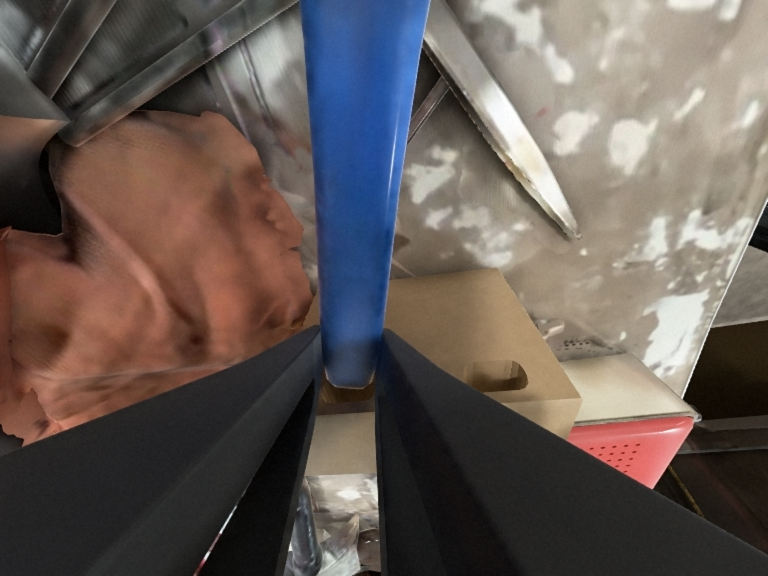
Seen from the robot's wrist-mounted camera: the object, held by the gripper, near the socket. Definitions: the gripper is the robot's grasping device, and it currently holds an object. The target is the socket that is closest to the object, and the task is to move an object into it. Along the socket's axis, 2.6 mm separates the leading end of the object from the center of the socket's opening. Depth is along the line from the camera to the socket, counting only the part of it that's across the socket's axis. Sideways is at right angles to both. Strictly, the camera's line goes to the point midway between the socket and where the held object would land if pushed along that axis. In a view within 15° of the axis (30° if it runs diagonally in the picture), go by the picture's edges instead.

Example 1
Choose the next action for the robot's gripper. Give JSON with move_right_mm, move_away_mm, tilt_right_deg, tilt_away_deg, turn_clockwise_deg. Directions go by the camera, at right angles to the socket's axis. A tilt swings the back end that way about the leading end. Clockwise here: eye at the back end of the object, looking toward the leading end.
{"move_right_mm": -0.5, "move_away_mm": 0.4, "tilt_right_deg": -11, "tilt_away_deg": 13, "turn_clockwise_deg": 0}
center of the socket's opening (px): (349, 386)
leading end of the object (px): (349, 381)
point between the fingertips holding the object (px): (351, 346)
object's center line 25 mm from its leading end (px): (352, 331)
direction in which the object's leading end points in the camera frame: [-0.11, 0.75, 0.65]
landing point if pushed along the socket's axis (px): (351, 386)
